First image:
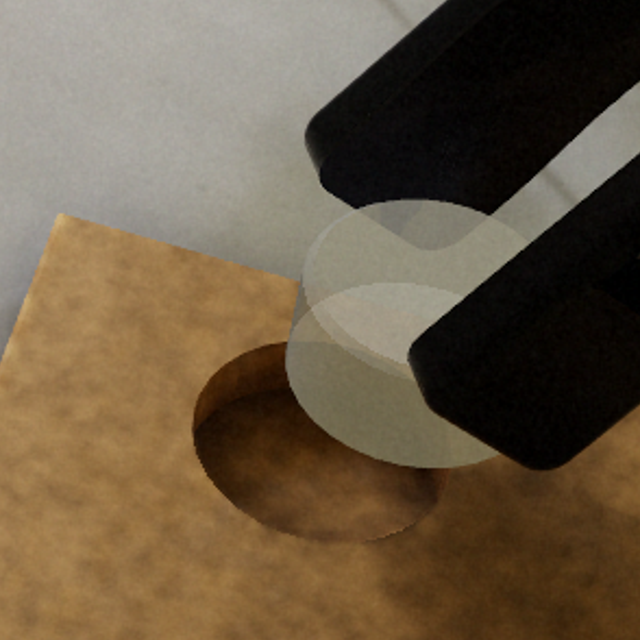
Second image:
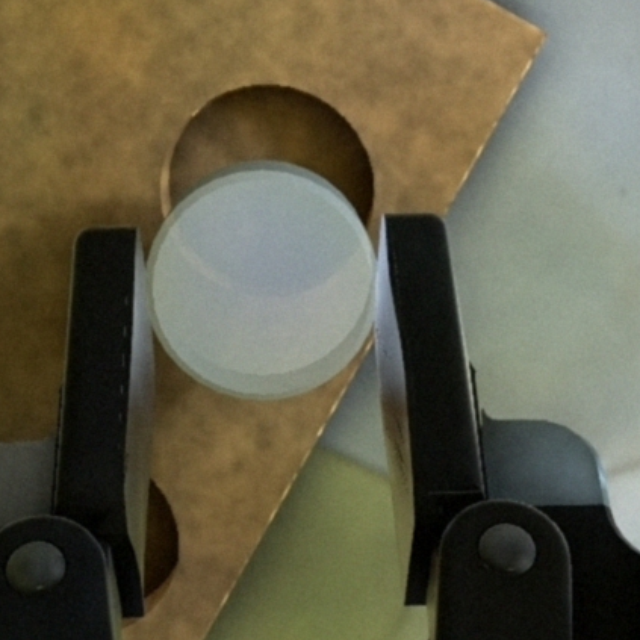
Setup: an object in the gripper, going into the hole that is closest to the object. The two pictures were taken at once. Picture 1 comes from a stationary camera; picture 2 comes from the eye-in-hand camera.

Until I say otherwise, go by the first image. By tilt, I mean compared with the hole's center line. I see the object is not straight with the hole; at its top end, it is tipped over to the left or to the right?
It is tipped to the left.
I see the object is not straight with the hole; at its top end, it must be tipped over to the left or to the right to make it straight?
It must be tipped to the right.
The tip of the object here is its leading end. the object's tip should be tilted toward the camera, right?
no
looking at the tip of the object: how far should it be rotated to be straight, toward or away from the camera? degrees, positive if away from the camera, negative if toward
+3°
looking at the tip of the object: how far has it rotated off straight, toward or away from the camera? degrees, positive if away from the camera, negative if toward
-3°
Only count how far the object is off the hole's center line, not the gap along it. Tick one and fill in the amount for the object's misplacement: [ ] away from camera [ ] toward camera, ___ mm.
Away from camera, 3.9 mm
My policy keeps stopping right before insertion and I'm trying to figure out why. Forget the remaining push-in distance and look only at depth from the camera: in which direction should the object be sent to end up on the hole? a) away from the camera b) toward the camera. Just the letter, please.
b
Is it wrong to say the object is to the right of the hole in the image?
No
